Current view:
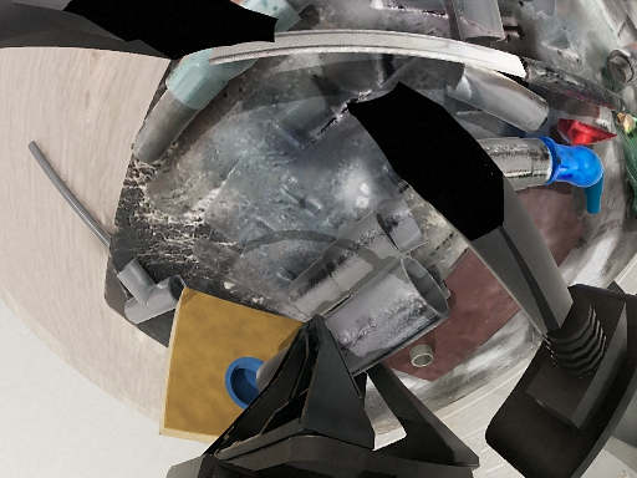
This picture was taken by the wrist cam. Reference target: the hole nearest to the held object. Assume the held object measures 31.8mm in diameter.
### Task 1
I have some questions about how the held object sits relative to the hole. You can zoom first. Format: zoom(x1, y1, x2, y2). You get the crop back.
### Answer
zoom(190, 208, 460, 478)
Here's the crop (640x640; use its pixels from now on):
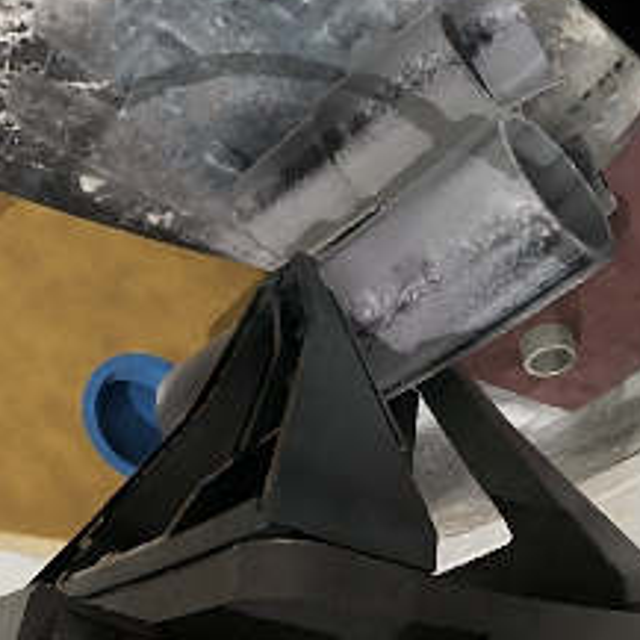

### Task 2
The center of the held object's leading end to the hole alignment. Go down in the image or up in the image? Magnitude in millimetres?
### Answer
Up, 9.6 mm

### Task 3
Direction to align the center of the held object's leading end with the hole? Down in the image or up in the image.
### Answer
Up

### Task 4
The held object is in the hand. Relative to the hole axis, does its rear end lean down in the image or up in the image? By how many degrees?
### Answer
Down, 3.6°

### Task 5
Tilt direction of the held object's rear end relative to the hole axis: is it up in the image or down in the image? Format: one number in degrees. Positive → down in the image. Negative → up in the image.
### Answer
+3.6

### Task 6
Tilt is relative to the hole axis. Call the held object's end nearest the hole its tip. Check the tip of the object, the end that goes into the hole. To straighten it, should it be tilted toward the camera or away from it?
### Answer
Away from it

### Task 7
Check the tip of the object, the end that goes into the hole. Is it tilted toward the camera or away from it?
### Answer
Toward the camera

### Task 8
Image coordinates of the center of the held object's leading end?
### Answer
[210, 418]

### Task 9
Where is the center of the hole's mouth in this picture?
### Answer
[151, 417]

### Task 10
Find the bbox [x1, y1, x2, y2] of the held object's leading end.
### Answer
[155, 362, 261, 476]

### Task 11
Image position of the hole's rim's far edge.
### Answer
[189, 390]

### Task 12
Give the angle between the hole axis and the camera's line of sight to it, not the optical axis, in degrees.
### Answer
32.0°

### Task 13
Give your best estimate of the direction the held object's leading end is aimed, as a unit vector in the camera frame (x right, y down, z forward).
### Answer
[-0.62, 0.65, 0.44]

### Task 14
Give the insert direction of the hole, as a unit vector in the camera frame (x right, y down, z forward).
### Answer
[-0.56, 0.69, 0.46]

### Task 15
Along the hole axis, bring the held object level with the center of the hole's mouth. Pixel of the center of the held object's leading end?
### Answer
[171, 445]
